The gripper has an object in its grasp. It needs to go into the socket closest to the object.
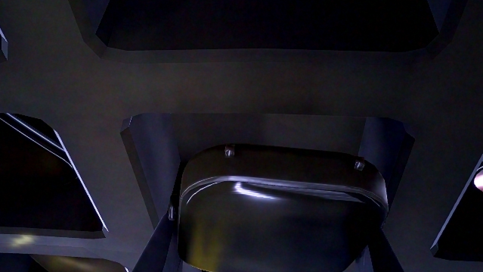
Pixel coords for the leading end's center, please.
[271, 192]
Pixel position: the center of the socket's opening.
[262, 194]
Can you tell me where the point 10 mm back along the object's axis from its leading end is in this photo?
[271, 233]
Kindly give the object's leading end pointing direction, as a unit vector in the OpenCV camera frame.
[0.08, -0.85, 0.52]
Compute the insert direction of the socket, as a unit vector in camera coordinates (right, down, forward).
[0.10, -0.82, 0.56]
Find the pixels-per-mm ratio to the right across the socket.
4.1
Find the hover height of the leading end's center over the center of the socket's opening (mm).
5 mm
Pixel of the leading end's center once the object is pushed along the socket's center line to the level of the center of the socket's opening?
[272, 172]
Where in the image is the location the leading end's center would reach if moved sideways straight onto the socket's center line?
[261, 214]
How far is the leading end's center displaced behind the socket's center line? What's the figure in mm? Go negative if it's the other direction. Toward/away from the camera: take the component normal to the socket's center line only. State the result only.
-11
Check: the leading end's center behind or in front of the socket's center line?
In front
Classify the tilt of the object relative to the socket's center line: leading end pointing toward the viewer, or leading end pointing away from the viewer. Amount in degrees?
Toward, 2.5°
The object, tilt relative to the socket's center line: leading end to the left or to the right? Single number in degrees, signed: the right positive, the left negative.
-1.0
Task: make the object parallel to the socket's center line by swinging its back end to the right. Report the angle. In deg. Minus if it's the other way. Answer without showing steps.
-1.0
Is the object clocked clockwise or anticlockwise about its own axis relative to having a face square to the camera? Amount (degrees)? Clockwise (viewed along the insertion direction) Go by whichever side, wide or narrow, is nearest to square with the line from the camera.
Clockwise, 9.4°
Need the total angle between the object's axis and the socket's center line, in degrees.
2.7°
